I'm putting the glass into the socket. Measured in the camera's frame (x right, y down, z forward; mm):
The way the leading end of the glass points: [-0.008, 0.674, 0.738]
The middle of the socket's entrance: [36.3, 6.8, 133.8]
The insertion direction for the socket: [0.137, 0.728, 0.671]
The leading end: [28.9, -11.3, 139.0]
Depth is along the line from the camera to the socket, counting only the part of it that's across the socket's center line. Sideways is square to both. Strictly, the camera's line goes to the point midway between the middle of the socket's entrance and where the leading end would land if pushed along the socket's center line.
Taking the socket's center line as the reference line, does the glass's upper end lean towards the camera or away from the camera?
Towards

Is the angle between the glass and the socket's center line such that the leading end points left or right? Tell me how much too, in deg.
9° left

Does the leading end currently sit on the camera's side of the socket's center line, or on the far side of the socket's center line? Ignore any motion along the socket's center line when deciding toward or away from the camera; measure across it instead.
Far side

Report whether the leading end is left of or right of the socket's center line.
Left
